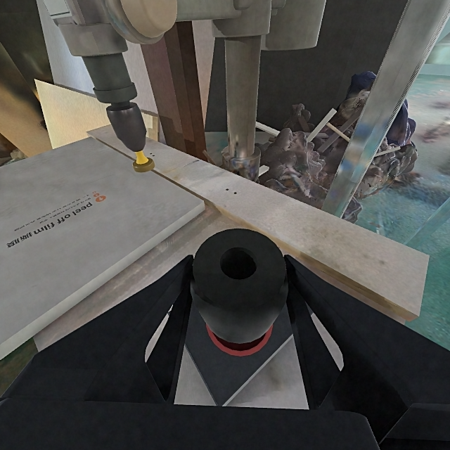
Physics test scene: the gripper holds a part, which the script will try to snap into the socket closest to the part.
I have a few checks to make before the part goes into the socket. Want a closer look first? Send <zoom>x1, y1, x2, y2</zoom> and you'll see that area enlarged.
<zoom>110, 190, 310, 390</zoom>
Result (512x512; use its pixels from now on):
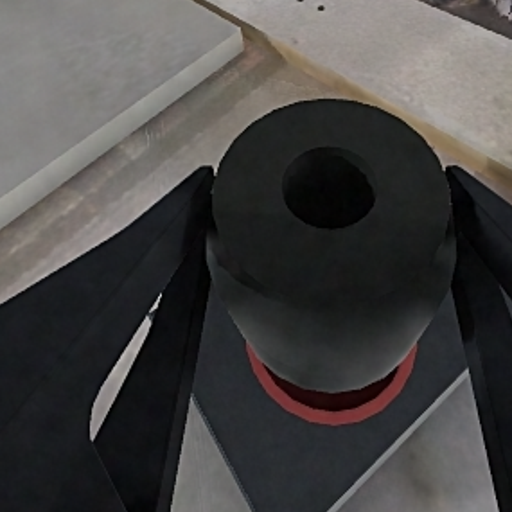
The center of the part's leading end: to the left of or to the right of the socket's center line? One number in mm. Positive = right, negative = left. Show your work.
Bottom at (328, 284), socket at (330, 323)
Gap along the axis ≈ 55.0 mm
Pushed straight in, it lands at (327, 352)
Its miss has a component of 2.2 px left
Scale that way ≈ 2.96 px/mm
Offset = 2.2 / 2.96 = 0.7 mm
=> -0.7
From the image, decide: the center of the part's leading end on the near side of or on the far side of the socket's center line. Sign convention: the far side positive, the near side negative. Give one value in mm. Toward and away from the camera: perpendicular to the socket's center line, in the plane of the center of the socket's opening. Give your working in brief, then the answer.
Bottom at (328, 284), socket at (330, 323)
Gap along the axis ≈ 55.0 mm
Pushed straight in, it lands at (327, 352)
Its miss has a component of 28.5 px to the near side
Scale that way ≈ 3.14 px/mm
Offset = 28.5 / 3.14 = 9.1 mm
=> -9.1
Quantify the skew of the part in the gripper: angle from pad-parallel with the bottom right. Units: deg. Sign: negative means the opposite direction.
0
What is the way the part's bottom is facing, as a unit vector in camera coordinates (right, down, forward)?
[0.05, 0.69, 0.72]
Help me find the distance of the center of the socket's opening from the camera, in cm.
19.1 cm
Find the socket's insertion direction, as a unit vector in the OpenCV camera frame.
[0.04, 0.69, 0.72]
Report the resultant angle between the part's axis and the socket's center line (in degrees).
0
